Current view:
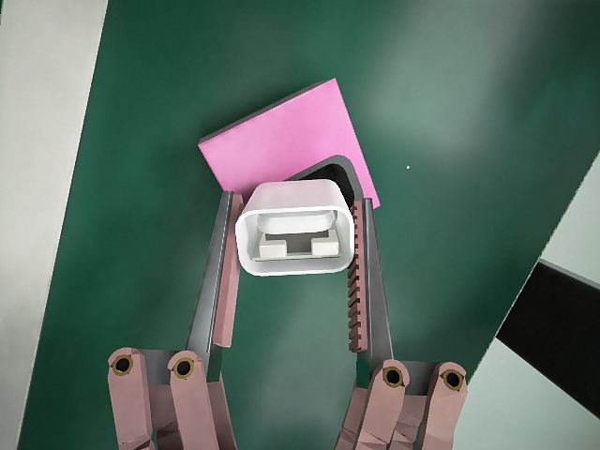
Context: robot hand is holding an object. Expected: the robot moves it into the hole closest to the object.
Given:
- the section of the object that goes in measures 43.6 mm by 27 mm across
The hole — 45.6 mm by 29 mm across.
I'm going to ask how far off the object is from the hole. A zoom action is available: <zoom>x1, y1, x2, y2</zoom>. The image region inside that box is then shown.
<zoom>190, 80, 410, 300</zoom>
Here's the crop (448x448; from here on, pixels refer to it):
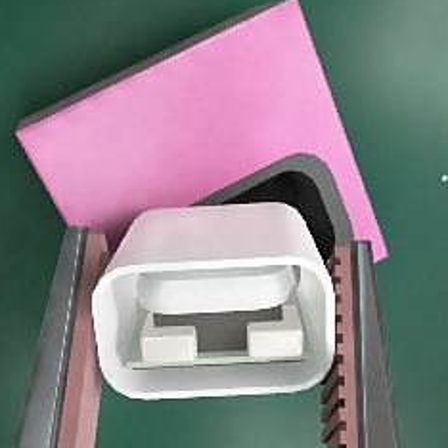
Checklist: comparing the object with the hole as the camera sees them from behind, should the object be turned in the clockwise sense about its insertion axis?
No
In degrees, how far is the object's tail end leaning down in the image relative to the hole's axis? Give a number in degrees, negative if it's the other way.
2.1
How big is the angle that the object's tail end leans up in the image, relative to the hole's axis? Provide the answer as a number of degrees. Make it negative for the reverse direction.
-2.1
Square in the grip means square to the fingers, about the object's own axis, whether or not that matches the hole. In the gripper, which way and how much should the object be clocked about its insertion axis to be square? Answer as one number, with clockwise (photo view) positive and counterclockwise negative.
6.4°
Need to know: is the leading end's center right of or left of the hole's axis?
left
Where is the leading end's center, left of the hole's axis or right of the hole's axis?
left
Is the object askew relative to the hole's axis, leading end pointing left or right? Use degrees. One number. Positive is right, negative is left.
15.1
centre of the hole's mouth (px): (250, 248)
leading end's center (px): (218, 255)
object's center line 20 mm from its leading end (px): (217, 283)
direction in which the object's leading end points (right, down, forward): [0.01, -0.36, 0.93]
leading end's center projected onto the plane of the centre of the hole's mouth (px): (211, 247)
